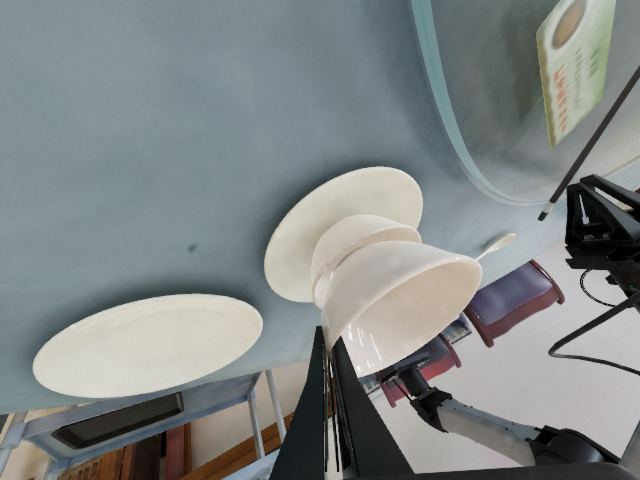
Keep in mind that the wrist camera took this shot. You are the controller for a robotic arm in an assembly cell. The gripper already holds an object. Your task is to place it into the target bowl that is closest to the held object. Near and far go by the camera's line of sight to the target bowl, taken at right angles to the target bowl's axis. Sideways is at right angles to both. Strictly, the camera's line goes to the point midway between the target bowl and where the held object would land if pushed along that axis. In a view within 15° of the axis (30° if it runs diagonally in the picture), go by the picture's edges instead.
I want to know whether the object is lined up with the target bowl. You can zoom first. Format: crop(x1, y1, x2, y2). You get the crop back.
crop(230, 130, 470, 370)
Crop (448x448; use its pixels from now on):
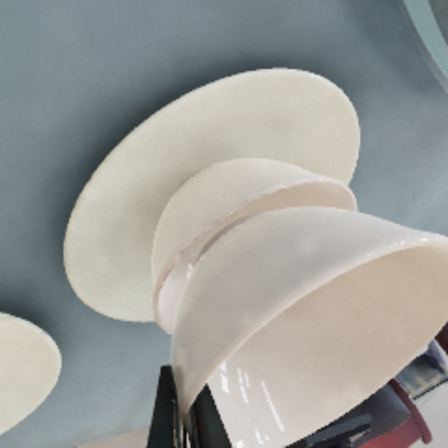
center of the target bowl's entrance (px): (259, 269)
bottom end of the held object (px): (244, 258)
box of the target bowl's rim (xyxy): [159, 183, 351, 336]
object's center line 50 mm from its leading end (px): (320, 357)
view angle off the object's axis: 55.8 deg
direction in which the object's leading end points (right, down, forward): [-0.38, -0.57, 0.73]
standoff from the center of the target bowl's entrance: 5.0 mm
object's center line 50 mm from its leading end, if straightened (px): (319, 364)
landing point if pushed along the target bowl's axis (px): (238, 250)

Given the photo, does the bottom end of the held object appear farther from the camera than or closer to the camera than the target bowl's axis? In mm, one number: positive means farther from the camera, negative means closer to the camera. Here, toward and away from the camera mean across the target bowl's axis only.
-27.1

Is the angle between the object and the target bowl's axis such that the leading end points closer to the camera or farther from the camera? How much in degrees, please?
farther, 5.9 deg

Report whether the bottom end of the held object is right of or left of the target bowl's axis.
left

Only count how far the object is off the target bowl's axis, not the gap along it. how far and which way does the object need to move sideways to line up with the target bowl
2.6 mm right
